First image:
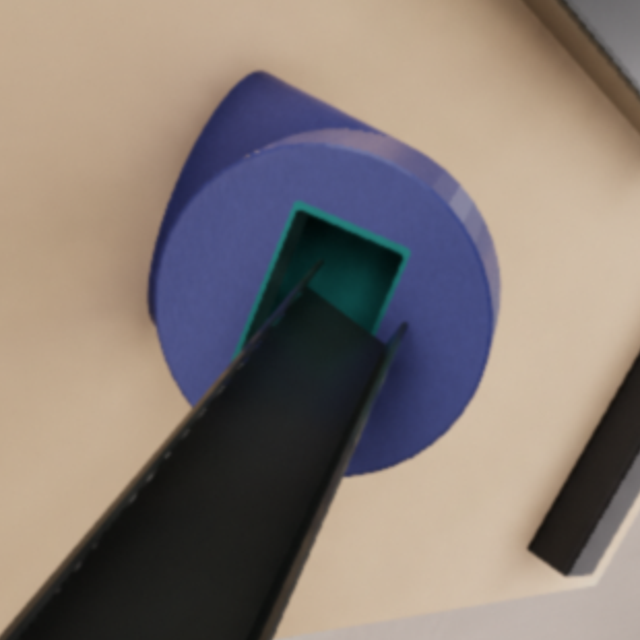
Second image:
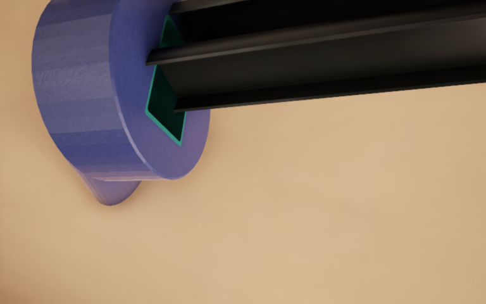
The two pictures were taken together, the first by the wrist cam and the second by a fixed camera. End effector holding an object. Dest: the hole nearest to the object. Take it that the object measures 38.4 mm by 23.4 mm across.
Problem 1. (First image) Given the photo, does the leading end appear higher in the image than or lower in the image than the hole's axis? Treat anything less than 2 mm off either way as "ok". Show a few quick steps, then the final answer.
Leading end at [313, 357], hole at [316, 313]
Gap along the axis ≈ 0.4 mm
Pushed straight in, it lands at [313, 357]
Its miss has a component of 43.4 px toward the bottom of the picture
Scale that way ≈ 4.48 px/mm
Offset = 43.4 / 4.48 = 9.7 mm
Answer: Lower
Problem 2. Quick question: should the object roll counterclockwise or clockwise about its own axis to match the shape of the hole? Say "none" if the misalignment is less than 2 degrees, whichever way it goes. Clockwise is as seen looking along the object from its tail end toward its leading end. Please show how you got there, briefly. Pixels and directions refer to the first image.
Across its leading end, its midline runs from [270, 324] to [357, 390]
Matched to the hole, that would run from [264, 335] to [363, 380]
So it's rolled about 14° clockwise
Answer: Counterclockwise
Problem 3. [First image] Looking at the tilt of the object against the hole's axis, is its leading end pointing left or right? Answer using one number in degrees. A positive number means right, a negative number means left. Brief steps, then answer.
Leading end at [313, 357]
50 mm back along its center line: [261, 438]
If it were straight, that would be at [257, 436]
The difference has a component of 4.4 px right
At about 5.46 px/mm, that's 4.4 / 5.46 = 0.8 mm
Its tail end leans asin(0.8 / 50) = 1° that way, so its leading end points left
Answer: -1
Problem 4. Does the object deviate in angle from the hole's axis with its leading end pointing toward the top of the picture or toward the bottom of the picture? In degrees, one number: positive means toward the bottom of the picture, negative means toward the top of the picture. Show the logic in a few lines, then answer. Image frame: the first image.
Leading end at [313, 357]
50 mm back along its center line: [261, 438]
If it were straight, that would be at [257, 436]
The difference has a component of 2.3 px toward the bottom of the picture
At about 5.34 px/mm, that's 2.3 / 5.34 = 0.4 mm
Its tail end leans asin(0.4 / 50) = 0° that way
Answer: 0
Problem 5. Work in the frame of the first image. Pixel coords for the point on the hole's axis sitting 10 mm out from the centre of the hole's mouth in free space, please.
[306, 325]
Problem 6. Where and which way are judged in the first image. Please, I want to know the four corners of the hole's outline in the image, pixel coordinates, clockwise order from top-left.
[297, 208], [404, 255], [334, 417], [232, 369]
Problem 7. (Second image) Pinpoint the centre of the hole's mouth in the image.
[173, 80]
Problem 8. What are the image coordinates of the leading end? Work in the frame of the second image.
[174, 55]
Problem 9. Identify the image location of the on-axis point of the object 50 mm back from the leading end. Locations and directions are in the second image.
[307, 35]
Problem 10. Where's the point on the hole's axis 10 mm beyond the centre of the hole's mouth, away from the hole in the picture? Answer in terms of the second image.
[198, 77]
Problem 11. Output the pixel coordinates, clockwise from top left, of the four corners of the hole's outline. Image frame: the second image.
[167, 16], [194, 58], [180, 142], [147, 109]
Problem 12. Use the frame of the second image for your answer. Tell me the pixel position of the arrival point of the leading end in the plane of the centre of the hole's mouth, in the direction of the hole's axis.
[173, 55]
